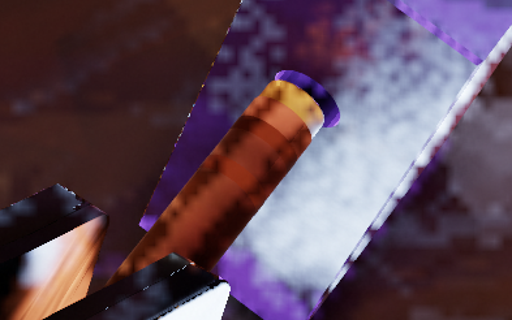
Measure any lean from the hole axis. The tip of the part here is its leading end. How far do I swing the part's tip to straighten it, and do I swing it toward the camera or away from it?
4°, away from the camera
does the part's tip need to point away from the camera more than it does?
yes
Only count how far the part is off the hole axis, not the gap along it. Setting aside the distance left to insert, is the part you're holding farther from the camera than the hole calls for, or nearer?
Nearer
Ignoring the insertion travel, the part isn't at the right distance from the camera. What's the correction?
Move it farther from the camera.
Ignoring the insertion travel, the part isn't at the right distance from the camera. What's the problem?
It's too close to the camera.
